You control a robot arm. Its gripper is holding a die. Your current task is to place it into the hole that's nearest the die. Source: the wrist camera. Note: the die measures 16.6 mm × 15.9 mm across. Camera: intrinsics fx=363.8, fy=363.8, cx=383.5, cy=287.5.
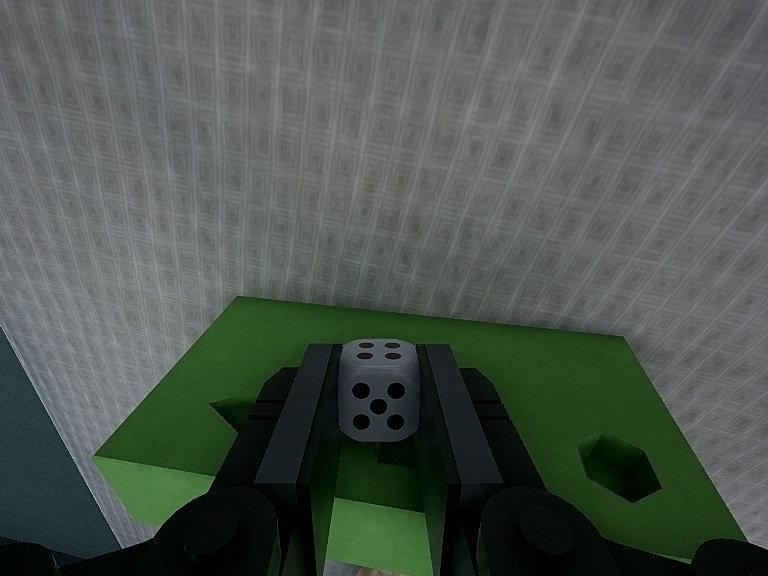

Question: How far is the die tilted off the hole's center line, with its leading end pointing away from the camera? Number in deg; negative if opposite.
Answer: -19.8
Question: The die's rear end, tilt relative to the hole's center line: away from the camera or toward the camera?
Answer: away
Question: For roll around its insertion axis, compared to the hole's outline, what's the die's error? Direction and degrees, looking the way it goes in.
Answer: Counterclockwise 9.1°
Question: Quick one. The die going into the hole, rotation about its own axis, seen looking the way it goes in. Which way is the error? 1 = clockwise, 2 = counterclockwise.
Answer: 2
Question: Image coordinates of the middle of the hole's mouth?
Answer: (416, 434)
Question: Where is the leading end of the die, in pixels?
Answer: (378, 421)
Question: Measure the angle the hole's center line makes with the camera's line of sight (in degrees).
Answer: 35.9
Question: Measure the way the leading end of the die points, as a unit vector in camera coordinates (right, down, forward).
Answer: [-0.01, 0.98, 0.22]
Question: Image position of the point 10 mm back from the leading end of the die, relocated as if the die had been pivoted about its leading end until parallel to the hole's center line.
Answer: (379, 389)
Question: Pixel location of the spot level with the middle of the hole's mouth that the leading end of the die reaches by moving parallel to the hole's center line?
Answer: (378, 433)
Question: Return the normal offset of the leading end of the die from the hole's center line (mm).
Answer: 9
